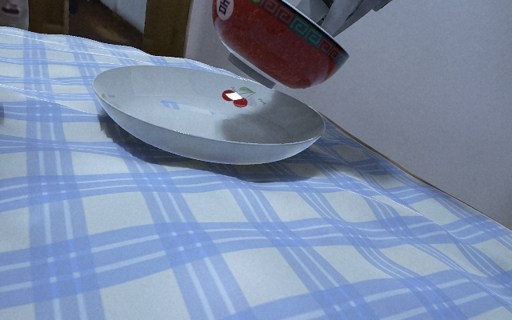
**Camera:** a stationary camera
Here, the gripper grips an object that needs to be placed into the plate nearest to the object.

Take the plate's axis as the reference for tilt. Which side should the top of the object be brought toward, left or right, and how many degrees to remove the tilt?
Left, 22°
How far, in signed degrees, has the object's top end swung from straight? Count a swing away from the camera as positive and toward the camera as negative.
+5°
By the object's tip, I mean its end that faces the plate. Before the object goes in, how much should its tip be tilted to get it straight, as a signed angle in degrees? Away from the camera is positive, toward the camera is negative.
+5°
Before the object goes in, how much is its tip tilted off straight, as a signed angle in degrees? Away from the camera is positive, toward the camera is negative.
-5°
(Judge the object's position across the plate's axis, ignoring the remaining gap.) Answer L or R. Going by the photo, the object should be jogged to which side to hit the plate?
L
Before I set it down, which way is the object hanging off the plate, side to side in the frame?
Right
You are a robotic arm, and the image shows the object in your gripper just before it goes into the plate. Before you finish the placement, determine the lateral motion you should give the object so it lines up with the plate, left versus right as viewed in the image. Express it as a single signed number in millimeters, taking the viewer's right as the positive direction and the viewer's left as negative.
-24.2 mm
